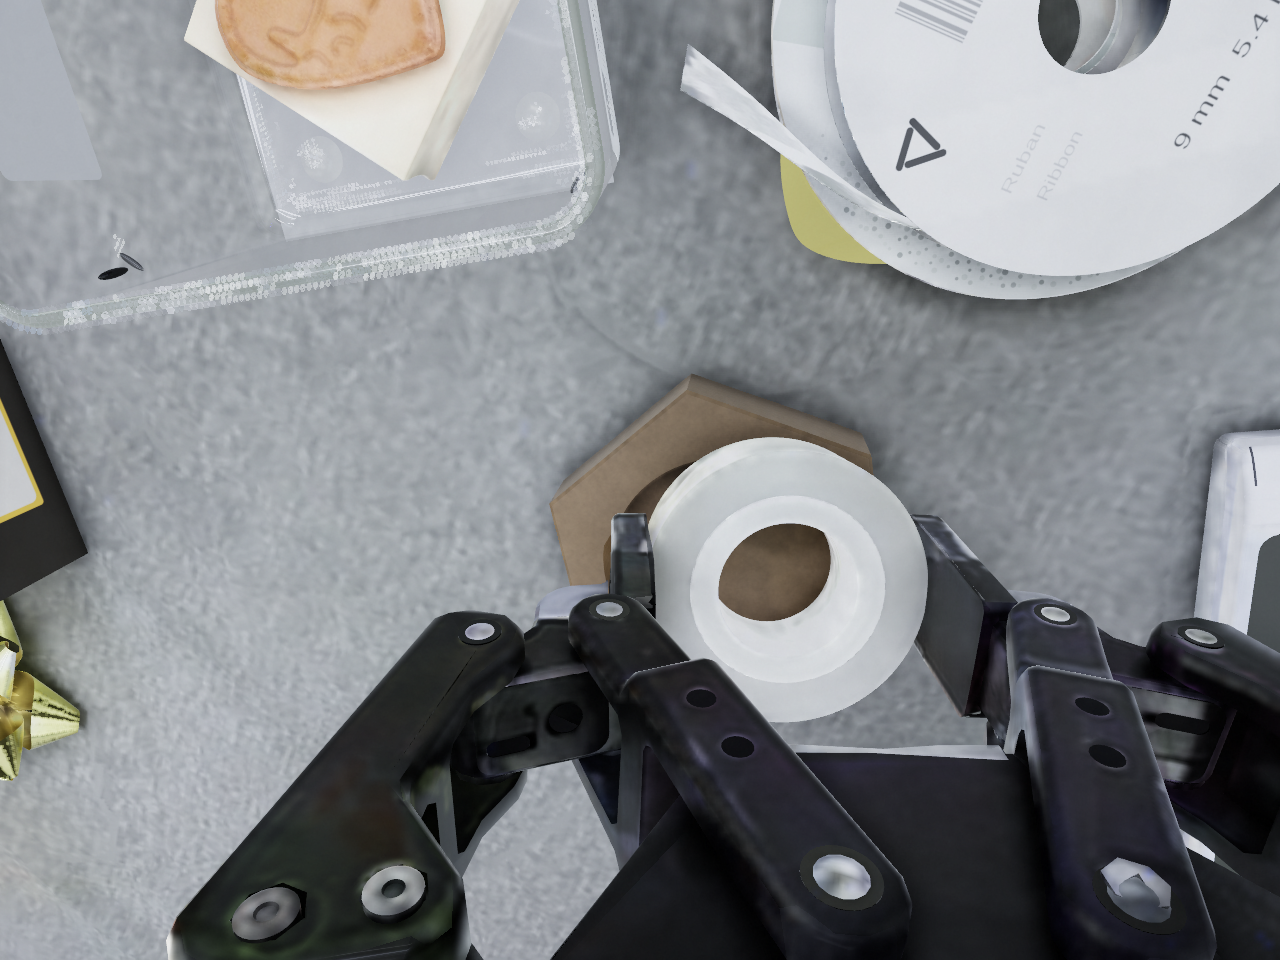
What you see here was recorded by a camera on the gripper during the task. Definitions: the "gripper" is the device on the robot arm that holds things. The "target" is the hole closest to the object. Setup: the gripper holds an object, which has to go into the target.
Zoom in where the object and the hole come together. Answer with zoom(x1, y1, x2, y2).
zoom(590, 310, 1100, 820)
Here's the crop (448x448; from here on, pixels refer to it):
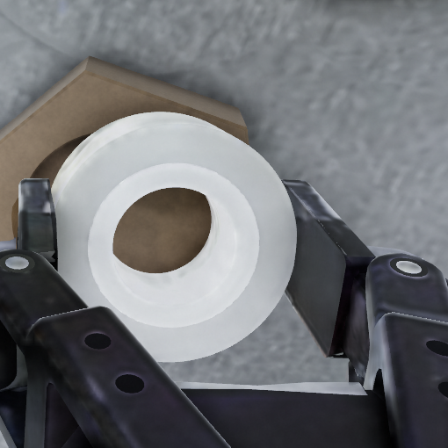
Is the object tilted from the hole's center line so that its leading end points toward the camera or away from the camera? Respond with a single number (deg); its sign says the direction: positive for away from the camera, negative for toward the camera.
+10
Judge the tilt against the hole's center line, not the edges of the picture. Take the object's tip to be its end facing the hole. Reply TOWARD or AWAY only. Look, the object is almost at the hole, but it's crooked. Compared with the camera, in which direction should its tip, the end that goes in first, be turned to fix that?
TOWARD
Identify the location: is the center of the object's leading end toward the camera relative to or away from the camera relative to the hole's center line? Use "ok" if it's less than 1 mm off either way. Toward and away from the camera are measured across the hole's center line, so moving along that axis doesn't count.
Toward
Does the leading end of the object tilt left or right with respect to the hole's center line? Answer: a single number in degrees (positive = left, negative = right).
+9
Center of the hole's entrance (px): x=114, y=224
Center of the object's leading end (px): x=152, y=221
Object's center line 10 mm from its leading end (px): x=160, y=233
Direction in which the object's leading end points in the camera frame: [-0.03, -0.18, 0.98]
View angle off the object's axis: 19°
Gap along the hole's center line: 18.3 mm
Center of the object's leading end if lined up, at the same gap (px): x=112, y=257
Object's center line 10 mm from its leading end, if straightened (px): x=153, y=241
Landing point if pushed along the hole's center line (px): x=151, y=191
